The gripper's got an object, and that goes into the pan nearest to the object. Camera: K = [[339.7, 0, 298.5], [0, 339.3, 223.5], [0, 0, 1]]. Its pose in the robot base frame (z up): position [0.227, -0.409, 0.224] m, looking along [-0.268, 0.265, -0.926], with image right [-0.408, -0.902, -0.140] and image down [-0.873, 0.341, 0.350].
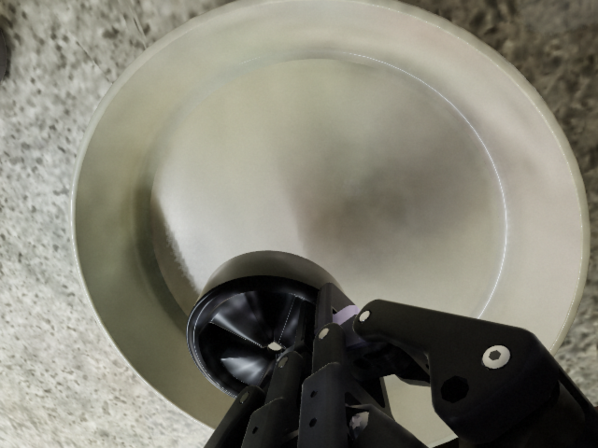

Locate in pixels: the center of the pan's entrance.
(303, 286)
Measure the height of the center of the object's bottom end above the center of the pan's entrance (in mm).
4 mm
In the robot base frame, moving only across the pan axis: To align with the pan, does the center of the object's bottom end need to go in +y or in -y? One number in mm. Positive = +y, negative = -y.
-22
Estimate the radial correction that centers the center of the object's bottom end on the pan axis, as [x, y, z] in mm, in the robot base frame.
[10.4, -21.6, 0.0]
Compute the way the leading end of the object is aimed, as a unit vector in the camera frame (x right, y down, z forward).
[0.07, -0.39, 0.92]
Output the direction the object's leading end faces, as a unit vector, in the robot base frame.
[0.07, 0.05, -1.00]
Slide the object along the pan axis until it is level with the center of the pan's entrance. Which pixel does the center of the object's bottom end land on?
(277, 311)
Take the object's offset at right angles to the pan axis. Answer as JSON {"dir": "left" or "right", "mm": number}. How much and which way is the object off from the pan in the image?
{"dir": "left", "mm": 10}
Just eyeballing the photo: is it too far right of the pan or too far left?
It's too far left.
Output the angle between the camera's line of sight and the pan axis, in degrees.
32 degrees
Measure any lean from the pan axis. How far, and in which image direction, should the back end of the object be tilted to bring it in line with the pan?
5° to the left
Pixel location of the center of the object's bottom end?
(276, 314)
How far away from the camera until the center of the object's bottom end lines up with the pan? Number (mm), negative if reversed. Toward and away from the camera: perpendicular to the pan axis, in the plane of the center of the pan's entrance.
-22
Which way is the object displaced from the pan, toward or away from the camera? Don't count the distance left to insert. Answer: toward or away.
away
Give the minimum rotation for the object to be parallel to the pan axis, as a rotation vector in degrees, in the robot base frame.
[-3, 4, 0]
